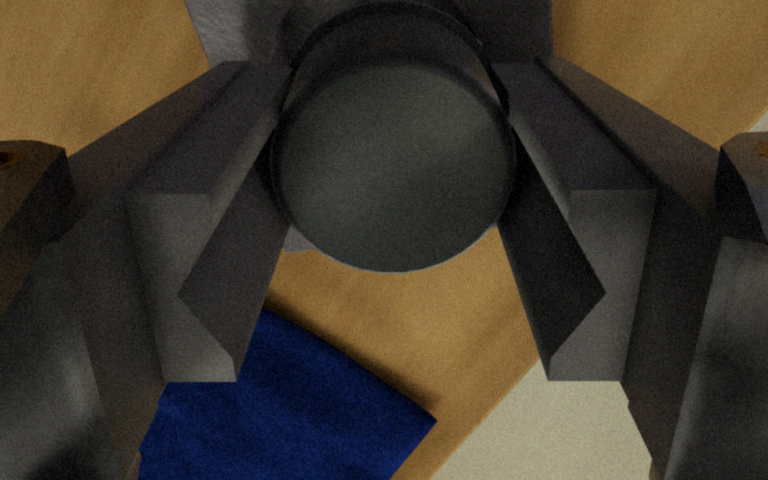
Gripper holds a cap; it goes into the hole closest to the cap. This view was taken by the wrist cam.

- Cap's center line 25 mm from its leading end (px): [393, 175]
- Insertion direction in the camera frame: [0.04, -0.66, 0.75]
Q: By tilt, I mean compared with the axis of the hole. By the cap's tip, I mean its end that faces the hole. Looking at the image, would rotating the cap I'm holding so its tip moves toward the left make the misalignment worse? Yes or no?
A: Yes
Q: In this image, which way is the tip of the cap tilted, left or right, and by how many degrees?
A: Left, 2 degrees
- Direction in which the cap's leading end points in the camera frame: [0.00, -0.52, 0.85]
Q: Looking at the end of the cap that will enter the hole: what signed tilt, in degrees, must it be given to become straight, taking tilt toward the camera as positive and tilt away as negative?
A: 10°
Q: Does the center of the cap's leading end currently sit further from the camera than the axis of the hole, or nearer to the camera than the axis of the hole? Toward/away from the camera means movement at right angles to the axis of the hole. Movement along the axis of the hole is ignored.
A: Further
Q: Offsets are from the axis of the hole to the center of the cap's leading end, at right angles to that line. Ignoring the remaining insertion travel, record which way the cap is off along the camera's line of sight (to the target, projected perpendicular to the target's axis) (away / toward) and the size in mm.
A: Away, 1.3 mm
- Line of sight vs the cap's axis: 20°
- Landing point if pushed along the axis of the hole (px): [392, 87]
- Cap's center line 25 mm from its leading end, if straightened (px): [384, 201]
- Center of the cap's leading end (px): [391, 113]
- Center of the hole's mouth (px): [375, 79]
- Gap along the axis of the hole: 9.2 mm
